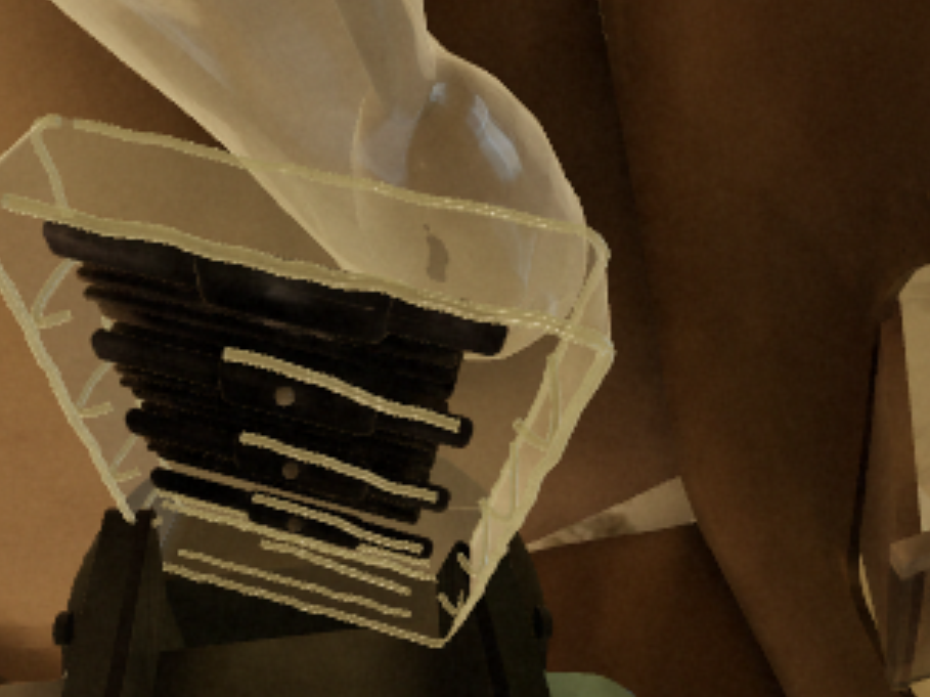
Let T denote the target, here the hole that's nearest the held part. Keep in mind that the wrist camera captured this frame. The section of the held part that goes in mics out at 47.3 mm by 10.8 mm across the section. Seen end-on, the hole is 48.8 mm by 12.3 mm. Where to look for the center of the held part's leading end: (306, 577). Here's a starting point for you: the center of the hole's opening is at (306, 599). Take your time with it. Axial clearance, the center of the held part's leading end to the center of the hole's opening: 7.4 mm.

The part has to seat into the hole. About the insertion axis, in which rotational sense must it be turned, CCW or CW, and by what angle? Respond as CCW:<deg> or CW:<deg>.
CCW:22.1
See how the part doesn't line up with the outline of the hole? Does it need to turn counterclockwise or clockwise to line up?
counterclockwise
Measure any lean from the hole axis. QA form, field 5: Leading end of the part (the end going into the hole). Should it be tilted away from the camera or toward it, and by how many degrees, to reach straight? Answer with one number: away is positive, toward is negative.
-9.6°
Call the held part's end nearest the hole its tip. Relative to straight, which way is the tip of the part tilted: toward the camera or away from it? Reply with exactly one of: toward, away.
away
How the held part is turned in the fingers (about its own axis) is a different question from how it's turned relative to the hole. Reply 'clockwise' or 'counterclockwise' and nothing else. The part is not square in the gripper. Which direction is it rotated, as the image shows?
clockwise
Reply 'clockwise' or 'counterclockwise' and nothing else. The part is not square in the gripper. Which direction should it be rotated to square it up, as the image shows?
counterclockwise
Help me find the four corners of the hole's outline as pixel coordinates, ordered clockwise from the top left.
(156, 580), (443, 551), (459, 618), (153, 651)
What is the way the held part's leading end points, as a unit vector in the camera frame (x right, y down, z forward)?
[-0.03, 0.51, 0.86]
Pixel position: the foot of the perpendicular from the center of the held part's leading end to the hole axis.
(304, 577)
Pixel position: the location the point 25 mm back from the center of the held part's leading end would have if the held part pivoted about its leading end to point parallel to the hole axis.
(300, 484)
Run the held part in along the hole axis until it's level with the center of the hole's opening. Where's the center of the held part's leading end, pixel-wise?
(308, 600)
